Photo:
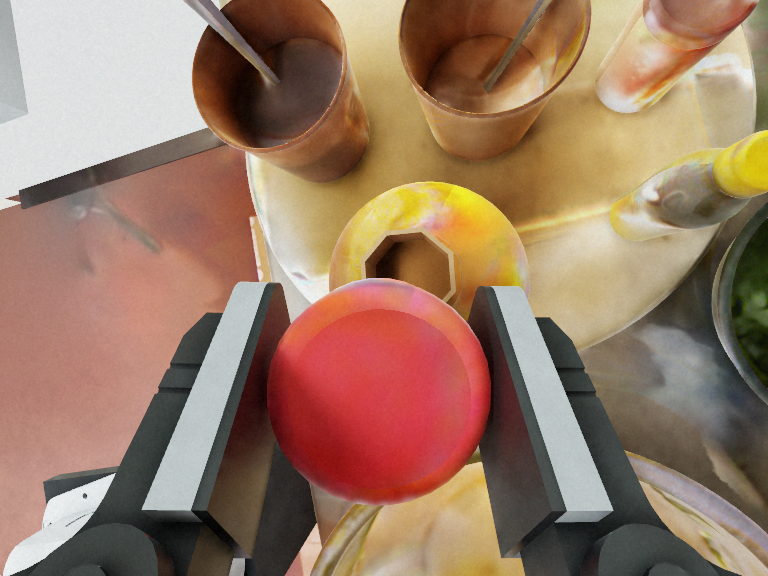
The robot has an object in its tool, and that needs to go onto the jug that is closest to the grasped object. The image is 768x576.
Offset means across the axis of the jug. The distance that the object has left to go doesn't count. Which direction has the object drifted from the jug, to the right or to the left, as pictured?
It has drifted to the left.

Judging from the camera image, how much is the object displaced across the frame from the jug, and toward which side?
1.5 mm toward the left

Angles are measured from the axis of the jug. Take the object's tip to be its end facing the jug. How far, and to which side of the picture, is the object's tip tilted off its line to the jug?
12° to the left

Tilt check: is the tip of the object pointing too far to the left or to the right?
left

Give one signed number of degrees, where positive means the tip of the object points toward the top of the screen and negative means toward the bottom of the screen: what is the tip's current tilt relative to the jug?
4

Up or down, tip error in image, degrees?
Up 4°

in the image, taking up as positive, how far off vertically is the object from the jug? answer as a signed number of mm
-19.8 mm

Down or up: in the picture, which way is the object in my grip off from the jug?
down
